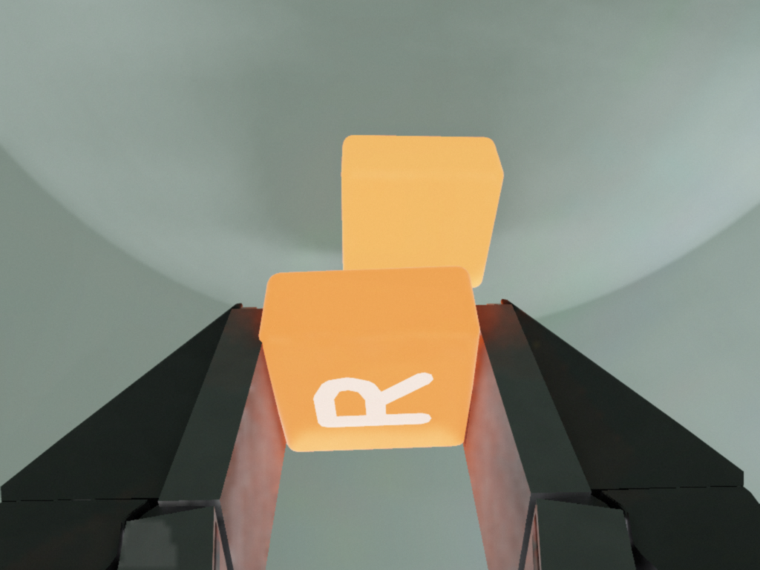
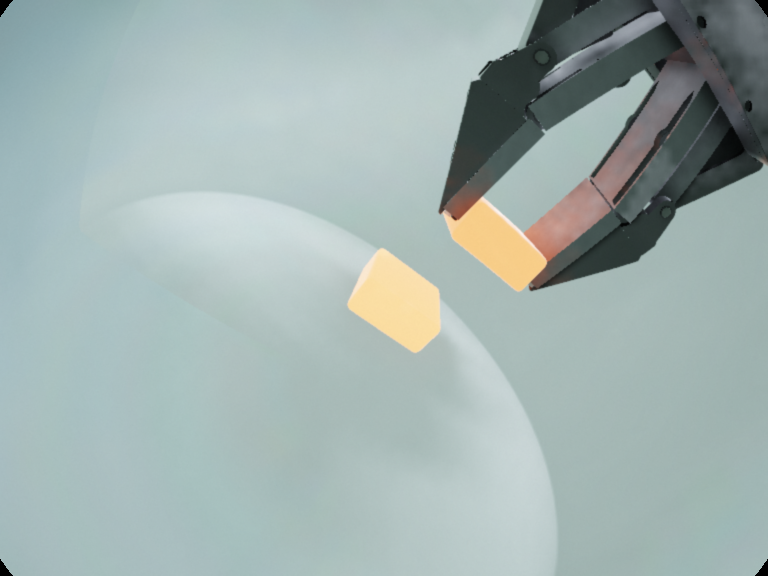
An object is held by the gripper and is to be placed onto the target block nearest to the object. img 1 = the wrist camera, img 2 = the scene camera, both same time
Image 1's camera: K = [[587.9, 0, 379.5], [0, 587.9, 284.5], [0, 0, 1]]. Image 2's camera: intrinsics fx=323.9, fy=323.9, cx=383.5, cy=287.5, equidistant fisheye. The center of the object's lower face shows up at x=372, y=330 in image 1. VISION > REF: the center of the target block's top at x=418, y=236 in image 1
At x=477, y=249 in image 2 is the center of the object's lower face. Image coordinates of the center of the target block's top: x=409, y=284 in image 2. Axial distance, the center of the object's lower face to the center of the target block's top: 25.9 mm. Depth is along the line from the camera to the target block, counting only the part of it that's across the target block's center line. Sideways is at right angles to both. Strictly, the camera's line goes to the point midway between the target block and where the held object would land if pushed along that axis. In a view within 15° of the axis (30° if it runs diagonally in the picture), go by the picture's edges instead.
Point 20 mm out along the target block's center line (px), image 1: x=426, y=306
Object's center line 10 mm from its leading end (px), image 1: x=373, y=377
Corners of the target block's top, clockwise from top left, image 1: x=341, y=171, x=506, y=173, x=482, y=291, x=344, y=290
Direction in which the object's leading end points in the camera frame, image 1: [-0.02, -0.70, 0.72]
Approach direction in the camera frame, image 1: [-0.02, -0.69, 0.73]
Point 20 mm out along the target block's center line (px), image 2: x=445, y=244
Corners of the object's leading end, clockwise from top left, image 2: x=440, y=210, x=497, y=257, x=519, y=295, x=449, y=238
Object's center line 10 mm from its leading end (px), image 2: x=497, y=228
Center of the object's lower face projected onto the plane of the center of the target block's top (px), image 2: x=430, y=299
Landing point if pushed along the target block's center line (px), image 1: x=370, y=235
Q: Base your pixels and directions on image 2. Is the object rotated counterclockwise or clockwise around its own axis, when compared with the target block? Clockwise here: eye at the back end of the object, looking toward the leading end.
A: Counterclockwise
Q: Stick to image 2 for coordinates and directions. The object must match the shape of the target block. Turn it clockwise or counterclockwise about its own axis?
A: Clockwise
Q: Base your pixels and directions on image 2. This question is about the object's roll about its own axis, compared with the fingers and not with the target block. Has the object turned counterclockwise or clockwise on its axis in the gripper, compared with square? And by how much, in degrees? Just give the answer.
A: 2° counterclockwise
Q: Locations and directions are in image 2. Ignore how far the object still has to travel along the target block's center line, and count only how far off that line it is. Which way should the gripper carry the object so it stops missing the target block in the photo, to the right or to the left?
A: It should carry it to the left.
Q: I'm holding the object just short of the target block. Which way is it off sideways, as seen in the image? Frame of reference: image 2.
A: Right.
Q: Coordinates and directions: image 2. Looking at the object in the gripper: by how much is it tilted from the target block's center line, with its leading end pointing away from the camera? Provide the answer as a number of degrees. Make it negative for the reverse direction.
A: -1
